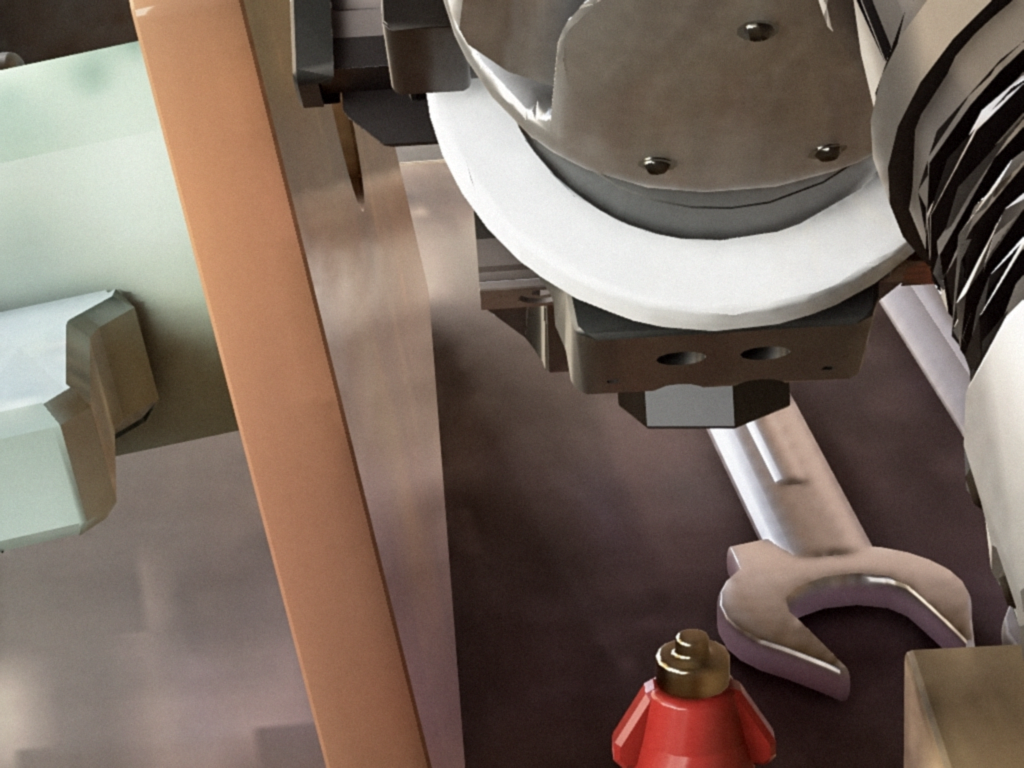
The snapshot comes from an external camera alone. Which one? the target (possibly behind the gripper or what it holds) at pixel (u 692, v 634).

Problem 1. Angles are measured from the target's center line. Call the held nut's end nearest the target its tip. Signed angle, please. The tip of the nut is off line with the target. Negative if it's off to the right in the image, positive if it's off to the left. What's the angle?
-2.4°

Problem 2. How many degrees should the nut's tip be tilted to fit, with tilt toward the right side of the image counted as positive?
-2.4°

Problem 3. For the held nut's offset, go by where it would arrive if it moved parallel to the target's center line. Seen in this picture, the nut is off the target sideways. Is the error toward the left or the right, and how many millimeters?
Toward the right, 2 mm

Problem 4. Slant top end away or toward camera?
toward

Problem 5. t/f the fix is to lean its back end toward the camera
true

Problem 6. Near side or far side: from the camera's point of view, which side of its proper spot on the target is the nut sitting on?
Far side

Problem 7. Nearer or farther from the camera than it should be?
farther

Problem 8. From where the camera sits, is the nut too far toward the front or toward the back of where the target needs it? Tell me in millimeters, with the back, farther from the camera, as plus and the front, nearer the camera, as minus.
+1 mm
